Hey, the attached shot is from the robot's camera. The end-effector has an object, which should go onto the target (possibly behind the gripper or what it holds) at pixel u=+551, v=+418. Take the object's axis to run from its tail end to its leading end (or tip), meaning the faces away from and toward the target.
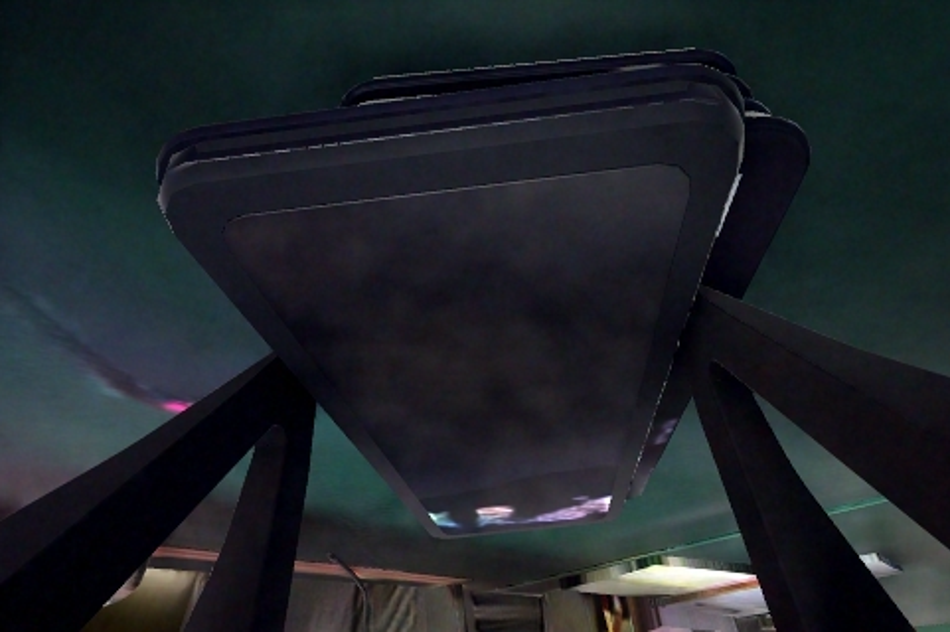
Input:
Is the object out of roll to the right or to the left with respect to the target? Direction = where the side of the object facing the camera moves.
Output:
Left

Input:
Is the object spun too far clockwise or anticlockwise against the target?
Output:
anticlockwise

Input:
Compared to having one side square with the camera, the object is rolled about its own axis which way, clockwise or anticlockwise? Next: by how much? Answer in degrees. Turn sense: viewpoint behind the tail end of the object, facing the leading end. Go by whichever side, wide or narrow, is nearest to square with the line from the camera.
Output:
Anticlockwise, 3°

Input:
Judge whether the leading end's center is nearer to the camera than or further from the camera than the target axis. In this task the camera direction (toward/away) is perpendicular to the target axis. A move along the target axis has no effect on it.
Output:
Nearer

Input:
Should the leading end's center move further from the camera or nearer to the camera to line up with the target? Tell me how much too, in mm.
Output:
Further, 9.8 mm

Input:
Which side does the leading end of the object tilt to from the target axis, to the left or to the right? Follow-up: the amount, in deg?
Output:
Left, 1°

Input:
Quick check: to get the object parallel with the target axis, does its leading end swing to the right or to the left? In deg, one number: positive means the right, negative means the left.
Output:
1

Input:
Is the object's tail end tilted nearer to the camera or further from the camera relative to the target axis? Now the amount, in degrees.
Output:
0°

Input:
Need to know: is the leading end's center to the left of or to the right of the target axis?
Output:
Left

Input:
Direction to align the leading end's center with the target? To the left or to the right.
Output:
Right

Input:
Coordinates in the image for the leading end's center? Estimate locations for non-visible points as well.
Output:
[504, 415]

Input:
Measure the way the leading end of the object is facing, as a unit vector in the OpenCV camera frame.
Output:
[-0.07, -0.77, 0.63]

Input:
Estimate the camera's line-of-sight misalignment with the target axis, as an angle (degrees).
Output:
64°

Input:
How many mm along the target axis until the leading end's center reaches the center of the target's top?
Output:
2.7 mm

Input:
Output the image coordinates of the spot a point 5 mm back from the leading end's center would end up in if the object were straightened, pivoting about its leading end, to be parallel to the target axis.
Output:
[505, 433]

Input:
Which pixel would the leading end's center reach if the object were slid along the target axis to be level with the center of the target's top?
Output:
[503, 406]

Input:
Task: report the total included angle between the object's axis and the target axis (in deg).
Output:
1°
